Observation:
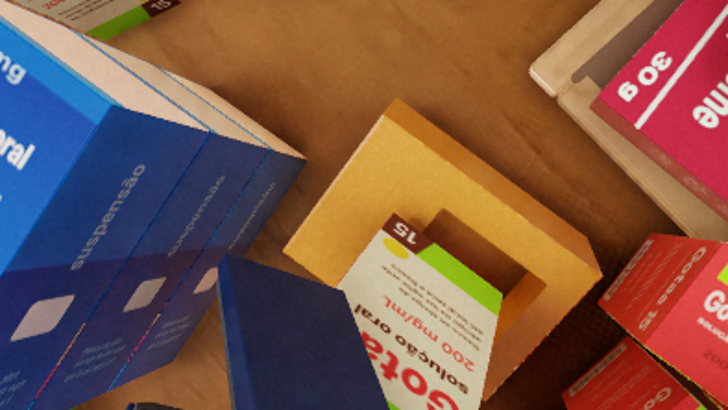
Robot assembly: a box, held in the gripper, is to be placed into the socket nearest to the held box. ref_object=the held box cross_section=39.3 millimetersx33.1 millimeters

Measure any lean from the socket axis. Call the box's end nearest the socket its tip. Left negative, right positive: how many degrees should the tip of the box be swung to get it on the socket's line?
-6°
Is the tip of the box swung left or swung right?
It's swung right.
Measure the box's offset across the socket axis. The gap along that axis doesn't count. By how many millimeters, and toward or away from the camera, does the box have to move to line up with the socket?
2.3 mm away from the camera.
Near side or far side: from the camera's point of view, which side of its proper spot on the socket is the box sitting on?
Near side
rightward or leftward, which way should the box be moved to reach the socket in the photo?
rightward
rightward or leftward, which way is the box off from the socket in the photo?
leftward
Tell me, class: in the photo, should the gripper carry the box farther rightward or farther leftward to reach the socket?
It should carry it farther rightward.
